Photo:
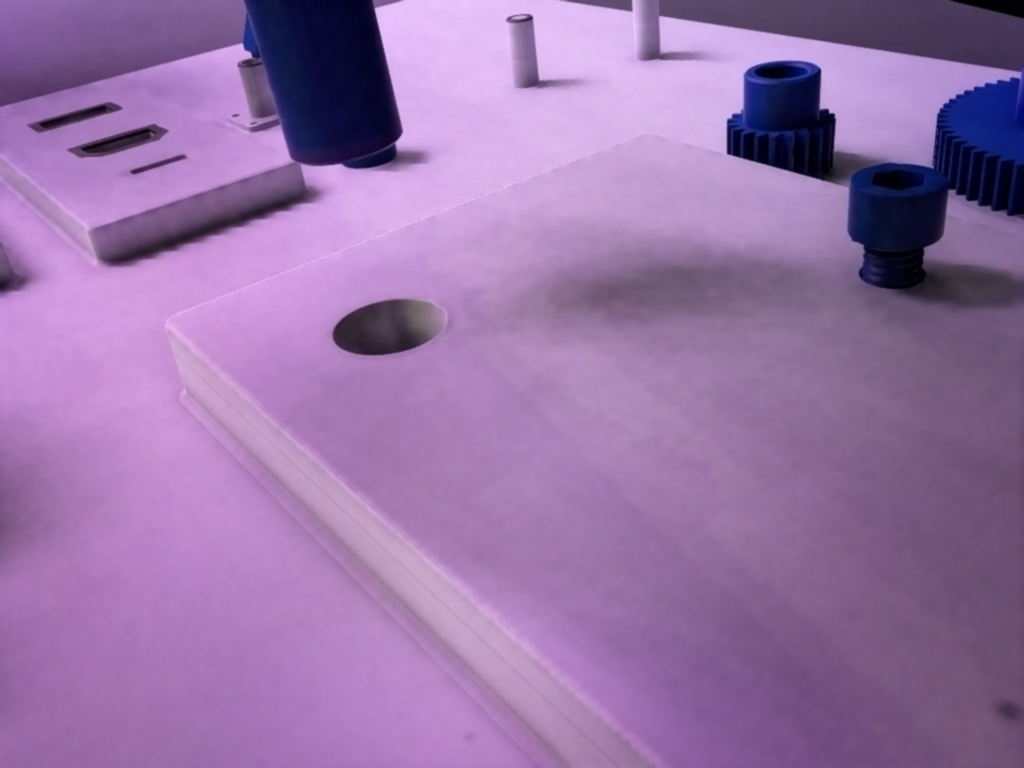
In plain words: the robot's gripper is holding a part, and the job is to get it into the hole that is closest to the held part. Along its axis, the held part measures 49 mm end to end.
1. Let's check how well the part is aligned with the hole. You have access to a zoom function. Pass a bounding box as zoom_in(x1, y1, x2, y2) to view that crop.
zoom_in(70, 0, 690, 620)
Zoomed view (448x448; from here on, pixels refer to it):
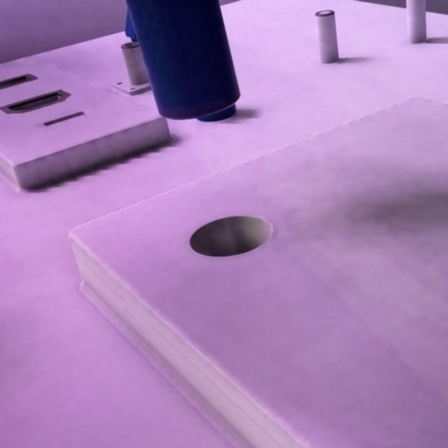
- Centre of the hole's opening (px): x=231, y=234
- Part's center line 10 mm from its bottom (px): x=186, y=52
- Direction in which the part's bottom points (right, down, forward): [0.17, 0.84, 0.52]
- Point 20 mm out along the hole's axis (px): x=212, y=142
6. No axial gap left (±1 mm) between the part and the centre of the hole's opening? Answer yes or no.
No
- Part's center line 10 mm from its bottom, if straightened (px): x=189, y=52
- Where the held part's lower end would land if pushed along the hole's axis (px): x=225, y=227
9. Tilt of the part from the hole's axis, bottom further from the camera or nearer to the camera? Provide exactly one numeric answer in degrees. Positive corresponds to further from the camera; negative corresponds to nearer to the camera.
-1
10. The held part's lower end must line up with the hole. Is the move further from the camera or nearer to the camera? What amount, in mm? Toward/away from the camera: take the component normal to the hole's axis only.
Nearer, 3.7 mm
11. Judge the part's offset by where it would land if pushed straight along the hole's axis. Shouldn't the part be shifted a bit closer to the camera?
Yes
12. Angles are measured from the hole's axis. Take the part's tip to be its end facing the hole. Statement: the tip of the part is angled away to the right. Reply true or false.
true
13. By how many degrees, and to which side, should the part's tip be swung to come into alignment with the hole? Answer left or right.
3 degrees, left
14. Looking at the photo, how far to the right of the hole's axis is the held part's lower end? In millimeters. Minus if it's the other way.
-0.9
